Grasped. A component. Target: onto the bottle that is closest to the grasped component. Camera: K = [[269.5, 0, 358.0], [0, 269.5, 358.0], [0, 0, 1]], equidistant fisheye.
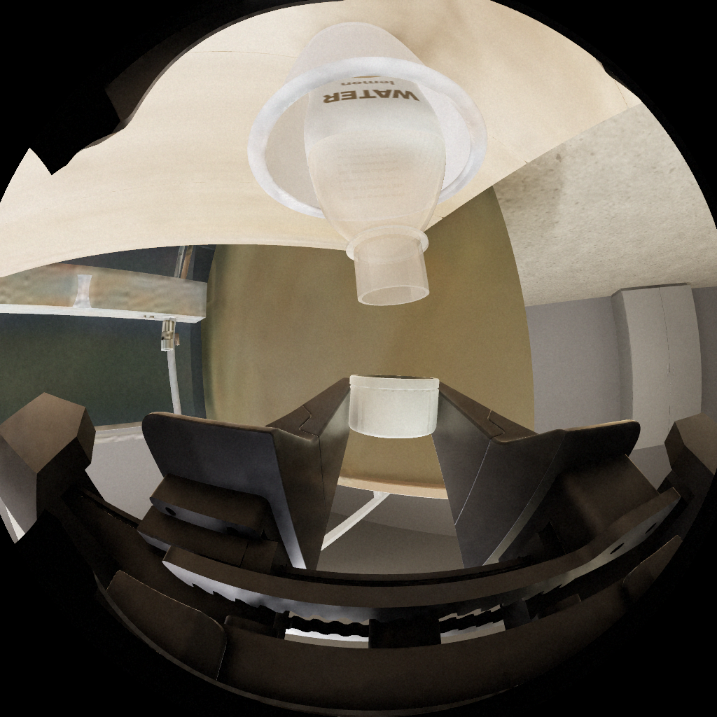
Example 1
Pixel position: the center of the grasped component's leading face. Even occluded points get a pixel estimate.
[394, 376]

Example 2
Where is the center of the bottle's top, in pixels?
[393, 296]

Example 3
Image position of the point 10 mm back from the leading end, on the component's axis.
[393, 404]

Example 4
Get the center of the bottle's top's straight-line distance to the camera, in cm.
9.4 cm

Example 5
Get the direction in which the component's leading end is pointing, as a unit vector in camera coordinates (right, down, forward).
[0.04, -1.00, 0.03]

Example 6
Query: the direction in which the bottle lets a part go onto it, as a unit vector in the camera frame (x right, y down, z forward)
[-0.08, -1.00, 0.05]

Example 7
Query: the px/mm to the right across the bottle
2.9

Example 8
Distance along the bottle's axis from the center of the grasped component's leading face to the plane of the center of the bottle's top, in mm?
27.4 mm

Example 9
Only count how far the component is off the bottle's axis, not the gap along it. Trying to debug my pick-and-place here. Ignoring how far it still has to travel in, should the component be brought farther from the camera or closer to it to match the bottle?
Closer

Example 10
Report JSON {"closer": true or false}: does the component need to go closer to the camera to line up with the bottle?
{"closer": true}

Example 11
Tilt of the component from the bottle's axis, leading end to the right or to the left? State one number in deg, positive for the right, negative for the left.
+7

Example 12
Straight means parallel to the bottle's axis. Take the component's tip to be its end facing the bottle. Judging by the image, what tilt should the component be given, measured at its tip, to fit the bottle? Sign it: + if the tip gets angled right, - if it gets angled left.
-7°
